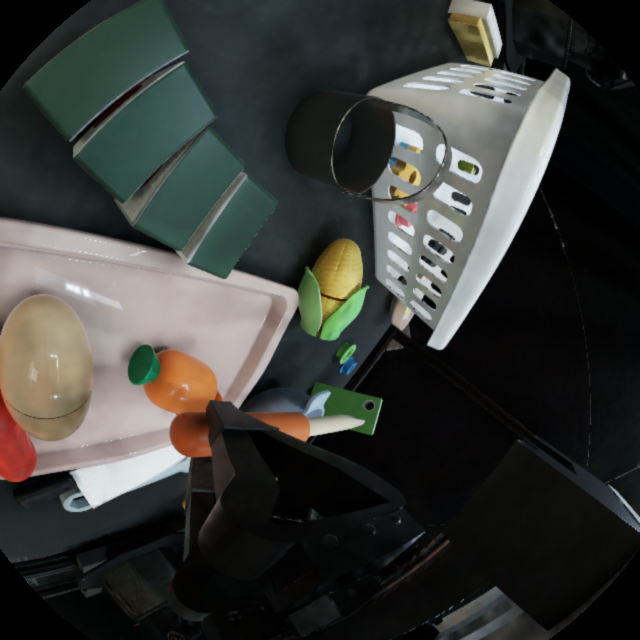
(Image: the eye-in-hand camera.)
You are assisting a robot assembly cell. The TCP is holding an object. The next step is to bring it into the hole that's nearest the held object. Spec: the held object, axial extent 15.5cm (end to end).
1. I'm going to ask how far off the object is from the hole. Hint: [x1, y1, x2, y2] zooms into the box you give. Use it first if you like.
[310, 380, 410, 480]
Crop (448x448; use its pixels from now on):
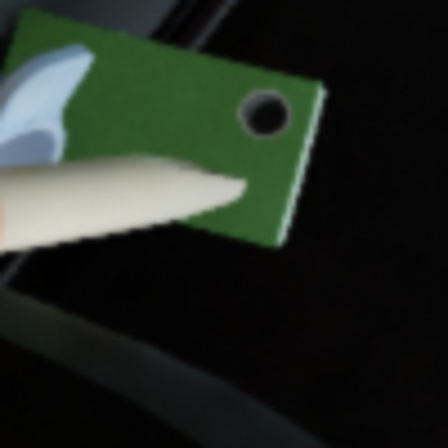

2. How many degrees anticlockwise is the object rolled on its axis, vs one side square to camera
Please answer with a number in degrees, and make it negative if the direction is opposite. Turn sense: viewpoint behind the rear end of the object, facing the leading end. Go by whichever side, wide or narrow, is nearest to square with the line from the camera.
-26

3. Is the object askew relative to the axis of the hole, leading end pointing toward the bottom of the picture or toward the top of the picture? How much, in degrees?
Up, 4°

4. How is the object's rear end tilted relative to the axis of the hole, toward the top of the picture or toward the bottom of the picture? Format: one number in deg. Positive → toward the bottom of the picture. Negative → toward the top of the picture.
+4

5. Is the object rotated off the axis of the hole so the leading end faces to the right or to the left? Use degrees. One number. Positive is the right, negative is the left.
+22

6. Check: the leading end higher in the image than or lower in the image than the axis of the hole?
Lower

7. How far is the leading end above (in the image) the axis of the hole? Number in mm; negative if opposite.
-19
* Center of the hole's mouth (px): (265, 114)
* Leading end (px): (214, 178)
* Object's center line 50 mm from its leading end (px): (56, 202)
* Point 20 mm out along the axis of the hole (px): (261, 110)
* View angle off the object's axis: 29°
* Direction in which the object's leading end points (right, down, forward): [0.59, 0.23, 0.77]
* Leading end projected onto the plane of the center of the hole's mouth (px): (264, 176)
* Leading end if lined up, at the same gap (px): (215, 75)
